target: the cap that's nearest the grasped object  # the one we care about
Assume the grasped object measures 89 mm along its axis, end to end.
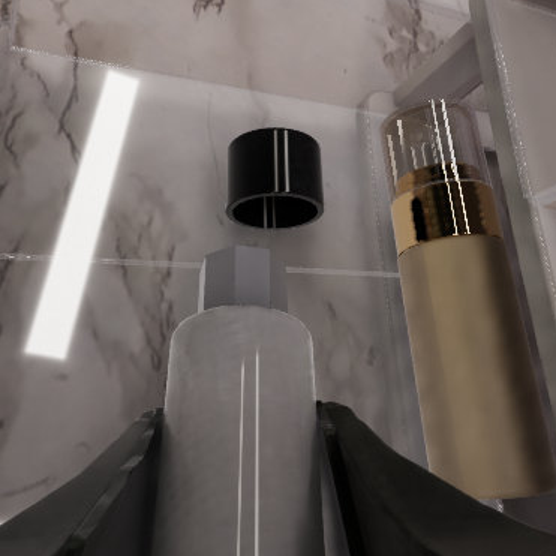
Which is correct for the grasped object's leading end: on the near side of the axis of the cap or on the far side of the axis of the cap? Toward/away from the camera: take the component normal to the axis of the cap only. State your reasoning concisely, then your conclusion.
Leading end at [242, 268], cap at [275, 212]
Gap along the axis ≈ 17.5 mm
Pushed straight in, it lands at [242, 207]
Its miss has a component of 6.0 px to the near side
Scale that way ≈ 1.37 px/mm
Offset = 6.0 / 1.37 = 4.4 mm
Final answer: Near side

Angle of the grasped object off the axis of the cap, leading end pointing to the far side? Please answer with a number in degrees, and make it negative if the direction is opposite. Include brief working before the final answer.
If it were straight, the grasped object would be seen about 73° from end-on
It's seen about 58° from end-on
Its back end leans 73 - 58 = 15° to the near side, so its leading end points to the far side
Final answer: 15

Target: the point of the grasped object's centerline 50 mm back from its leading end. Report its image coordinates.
[240, 467]

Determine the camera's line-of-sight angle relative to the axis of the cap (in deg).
68°

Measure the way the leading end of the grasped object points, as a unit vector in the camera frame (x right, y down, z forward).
[-0.03, -0.80, 0.60]

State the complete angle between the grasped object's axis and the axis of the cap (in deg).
15°
